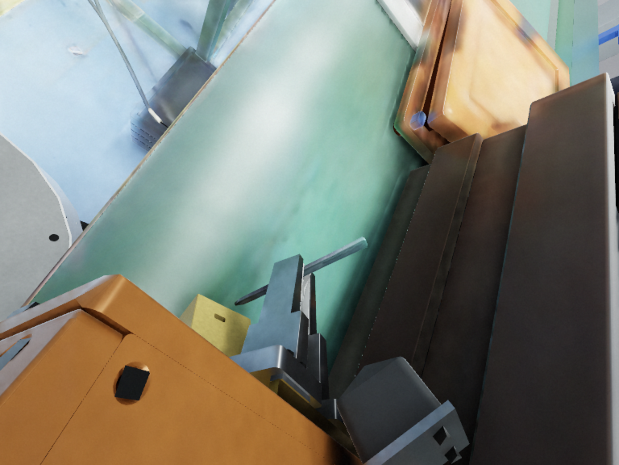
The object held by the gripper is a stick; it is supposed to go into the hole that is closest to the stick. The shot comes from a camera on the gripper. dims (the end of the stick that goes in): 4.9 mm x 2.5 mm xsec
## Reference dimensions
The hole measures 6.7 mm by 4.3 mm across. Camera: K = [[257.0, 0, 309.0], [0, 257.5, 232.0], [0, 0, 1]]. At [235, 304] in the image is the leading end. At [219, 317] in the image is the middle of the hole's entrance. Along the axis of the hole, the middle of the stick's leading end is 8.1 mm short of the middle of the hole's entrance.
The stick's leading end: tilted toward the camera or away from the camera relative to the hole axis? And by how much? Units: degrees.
5° away

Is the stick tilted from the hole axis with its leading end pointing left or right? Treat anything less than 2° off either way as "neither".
Left

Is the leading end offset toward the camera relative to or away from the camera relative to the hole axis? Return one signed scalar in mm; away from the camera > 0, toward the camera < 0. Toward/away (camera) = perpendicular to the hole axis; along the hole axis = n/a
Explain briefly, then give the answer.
Leading end at [235, 304], hole at [219, 317]
Gap along the axis ≈ 8.1 mm
Pushed straight in, it lands at [226, 315]
Its miss has a component of 6.5 px away from the camera
Scale that way ≈ 0.95 px/mm
Offset = 6.5 / 0.95 = 6.8 mm
=> 6.8

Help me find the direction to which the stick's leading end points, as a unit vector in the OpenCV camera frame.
[-0.89, 0.44, 0.12]

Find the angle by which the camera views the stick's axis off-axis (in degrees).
62

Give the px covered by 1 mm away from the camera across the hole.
1.0
